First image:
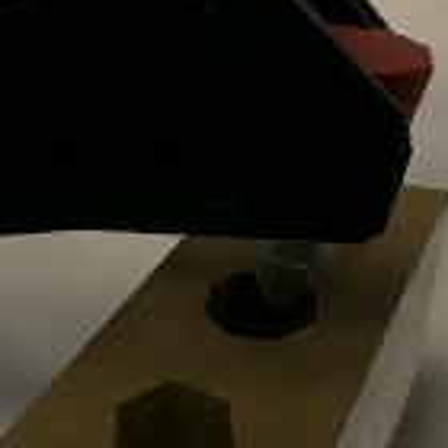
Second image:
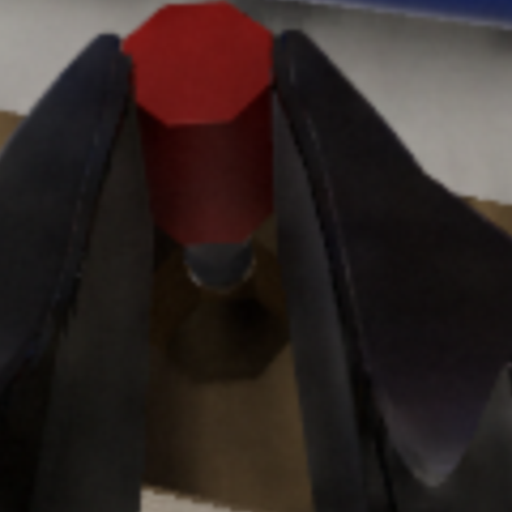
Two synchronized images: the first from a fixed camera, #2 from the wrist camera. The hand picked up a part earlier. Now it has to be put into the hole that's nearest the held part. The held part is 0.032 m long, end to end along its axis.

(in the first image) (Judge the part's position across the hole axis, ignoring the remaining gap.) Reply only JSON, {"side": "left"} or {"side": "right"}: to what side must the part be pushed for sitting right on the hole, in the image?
{"side": "left"}
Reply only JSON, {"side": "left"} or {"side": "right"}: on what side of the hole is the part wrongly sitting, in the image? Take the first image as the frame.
{"side": "right"}
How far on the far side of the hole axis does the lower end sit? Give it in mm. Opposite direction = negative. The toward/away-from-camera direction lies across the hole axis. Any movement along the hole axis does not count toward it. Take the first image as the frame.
-0.4
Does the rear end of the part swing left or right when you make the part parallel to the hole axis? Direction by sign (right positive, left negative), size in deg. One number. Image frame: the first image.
-13
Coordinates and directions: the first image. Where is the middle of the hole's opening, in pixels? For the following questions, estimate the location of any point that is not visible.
[259, 303]
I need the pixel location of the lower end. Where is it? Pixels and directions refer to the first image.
[274, 300]
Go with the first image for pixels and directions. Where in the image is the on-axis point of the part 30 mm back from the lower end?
[355, 61]
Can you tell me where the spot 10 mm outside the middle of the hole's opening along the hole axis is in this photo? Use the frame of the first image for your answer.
[258, 236]
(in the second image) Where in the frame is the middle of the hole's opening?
[222, 306]
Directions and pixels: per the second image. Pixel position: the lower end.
[223, 282]
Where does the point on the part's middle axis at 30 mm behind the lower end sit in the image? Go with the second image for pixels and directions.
[197, 71]
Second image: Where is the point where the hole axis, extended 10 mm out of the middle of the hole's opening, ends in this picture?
[215, 268]
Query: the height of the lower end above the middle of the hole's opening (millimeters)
0.8 mm
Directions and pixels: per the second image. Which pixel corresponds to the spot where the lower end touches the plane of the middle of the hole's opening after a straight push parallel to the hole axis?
[223, 285]
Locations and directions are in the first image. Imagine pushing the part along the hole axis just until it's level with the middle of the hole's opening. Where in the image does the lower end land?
[274, 305]
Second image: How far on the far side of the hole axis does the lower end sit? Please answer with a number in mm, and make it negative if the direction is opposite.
1.8
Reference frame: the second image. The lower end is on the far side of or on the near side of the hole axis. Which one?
far side
